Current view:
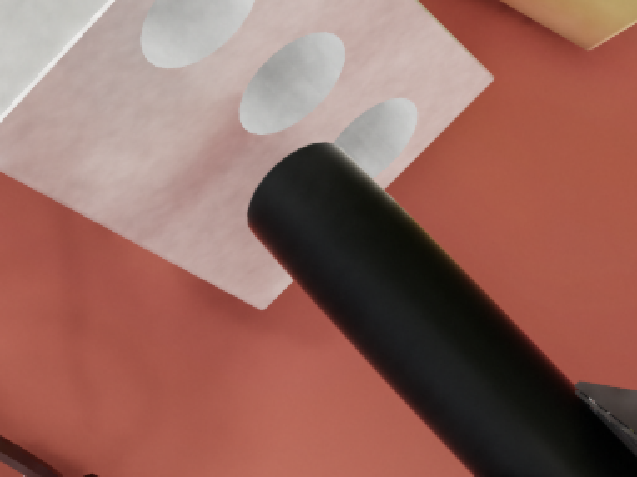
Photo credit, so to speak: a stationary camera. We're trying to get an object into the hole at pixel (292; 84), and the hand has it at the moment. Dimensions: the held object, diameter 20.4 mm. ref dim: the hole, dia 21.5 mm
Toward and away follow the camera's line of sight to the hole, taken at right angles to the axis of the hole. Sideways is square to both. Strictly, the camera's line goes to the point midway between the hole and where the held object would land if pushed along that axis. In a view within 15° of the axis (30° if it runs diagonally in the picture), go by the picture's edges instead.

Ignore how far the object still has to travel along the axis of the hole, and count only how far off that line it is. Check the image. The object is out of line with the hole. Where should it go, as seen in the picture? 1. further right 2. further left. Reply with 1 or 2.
1
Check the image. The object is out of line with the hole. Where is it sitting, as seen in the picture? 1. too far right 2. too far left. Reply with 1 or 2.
2
